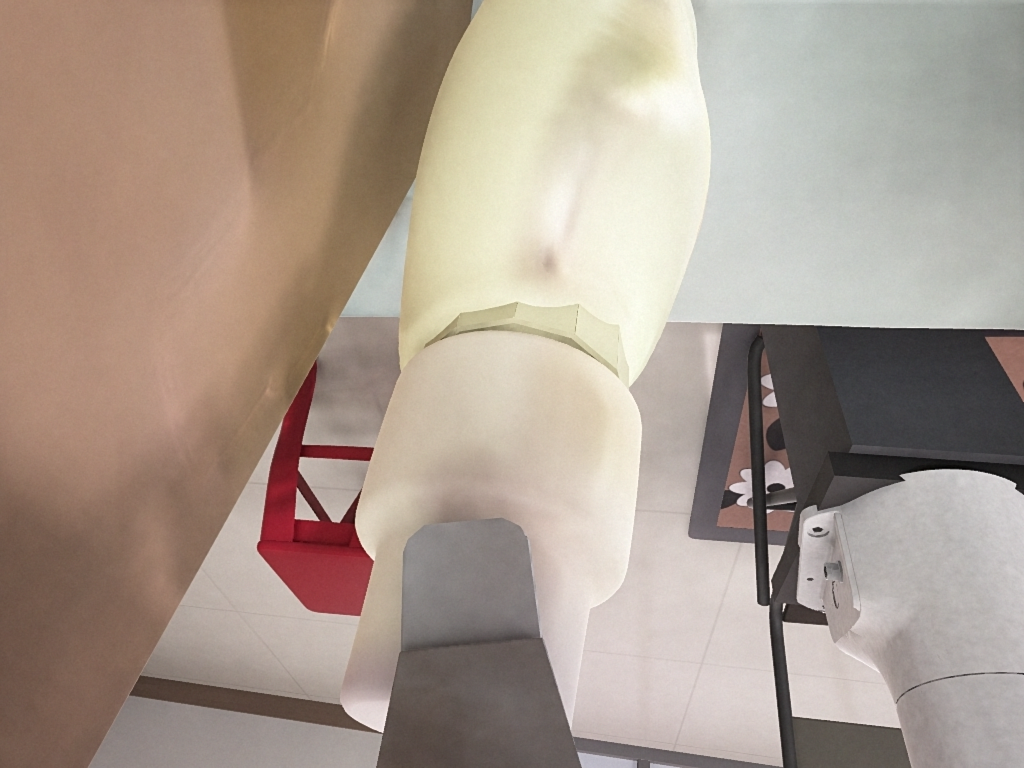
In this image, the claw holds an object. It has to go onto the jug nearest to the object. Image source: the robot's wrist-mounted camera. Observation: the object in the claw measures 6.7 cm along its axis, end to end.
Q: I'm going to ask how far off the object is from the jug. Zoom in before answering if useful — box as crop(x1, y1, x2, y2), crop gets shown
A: crop(330, 240, 760, 670)
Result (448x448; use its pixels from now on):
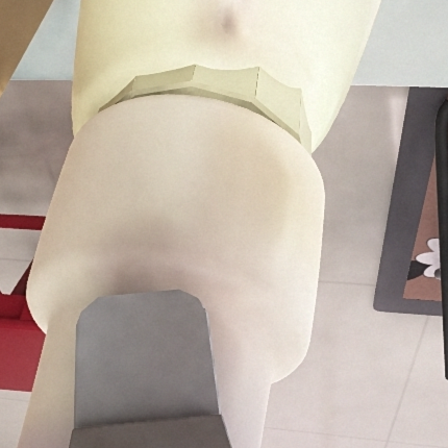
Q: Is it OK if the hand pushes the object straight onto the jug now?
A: Not yet. Tilt the object's rear end 5 degrees toward the camera, pivoting on its leading end. Then slide it straight on.
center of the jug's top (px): (197, 169)
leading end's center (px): (194, 183)
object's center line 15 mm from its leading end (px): (183, 239)
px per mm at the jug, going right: 4.3
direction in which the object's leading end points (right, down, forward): [0.17, -0.75, 0.64]
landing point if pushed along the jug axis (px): (197, 170)
